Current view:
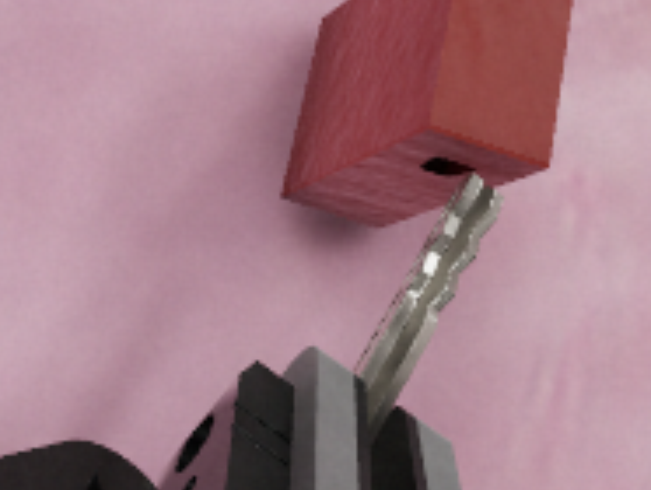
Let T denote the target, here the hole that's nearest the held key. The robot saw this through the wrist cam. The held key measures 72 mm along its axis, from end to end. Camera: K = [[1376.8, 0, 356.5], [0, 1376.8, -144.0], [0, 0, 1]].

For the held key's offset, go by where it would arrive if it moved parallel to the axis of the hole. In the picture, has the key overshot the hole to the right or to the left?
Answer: It has overshot to the right.

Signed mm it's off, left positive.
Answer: -4.9 mm

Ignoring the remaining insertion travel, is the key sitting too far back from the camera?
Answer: No.

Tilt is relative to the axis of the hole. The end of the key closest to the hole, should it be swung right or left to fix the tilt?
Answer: It should be swung left.

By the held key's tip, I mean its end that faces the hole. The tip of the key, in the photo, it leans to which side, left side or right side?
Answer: right
